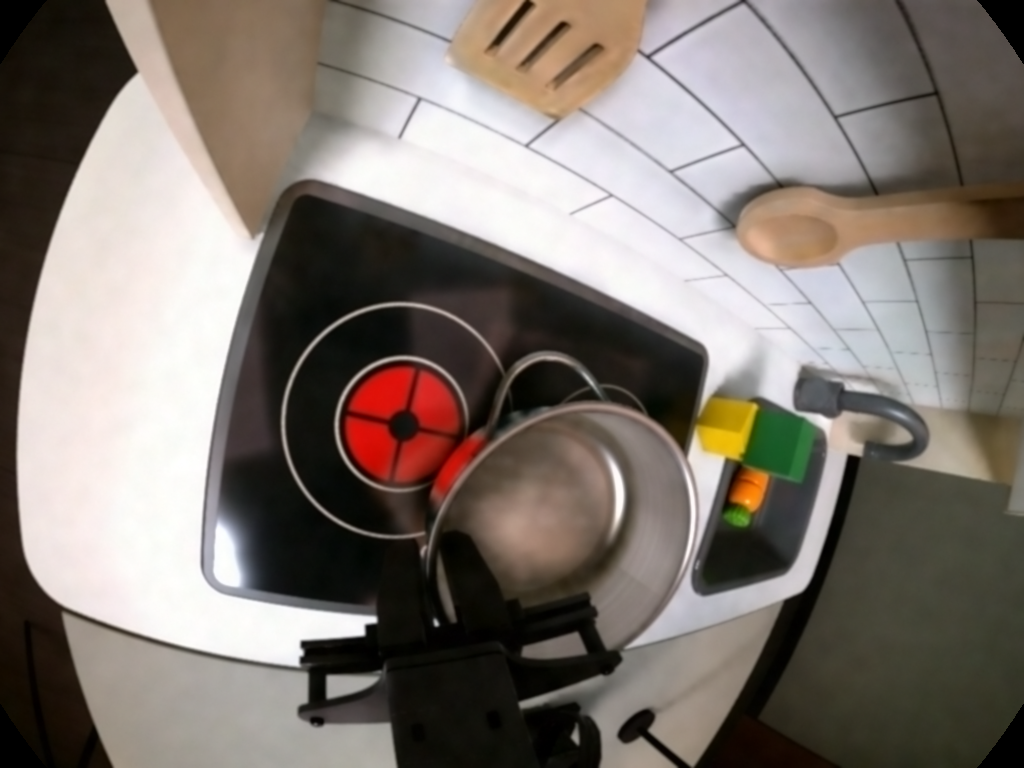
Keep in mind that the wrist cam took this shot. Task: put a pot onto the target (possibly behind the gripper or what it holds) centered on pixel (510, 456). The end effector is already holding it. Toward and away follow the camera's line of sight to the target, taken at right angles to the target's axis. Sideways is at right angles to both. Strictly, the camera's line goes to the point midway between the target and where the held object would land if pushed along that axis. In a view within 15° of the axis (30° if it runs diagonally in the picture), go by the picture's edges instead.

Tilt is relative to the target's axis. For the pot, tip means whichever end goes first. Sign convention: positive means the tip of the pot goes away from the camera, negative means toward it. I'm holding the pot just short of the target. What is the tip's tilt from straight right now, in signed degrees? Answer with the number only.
8
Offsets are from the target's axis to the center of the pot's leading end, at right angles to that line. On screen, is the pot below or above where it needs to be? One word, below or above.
below
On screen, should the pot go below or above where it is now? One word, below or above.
above
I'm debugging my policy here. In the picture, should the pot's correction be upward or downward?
Upward
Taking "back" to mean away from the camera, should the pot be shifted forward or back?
forward
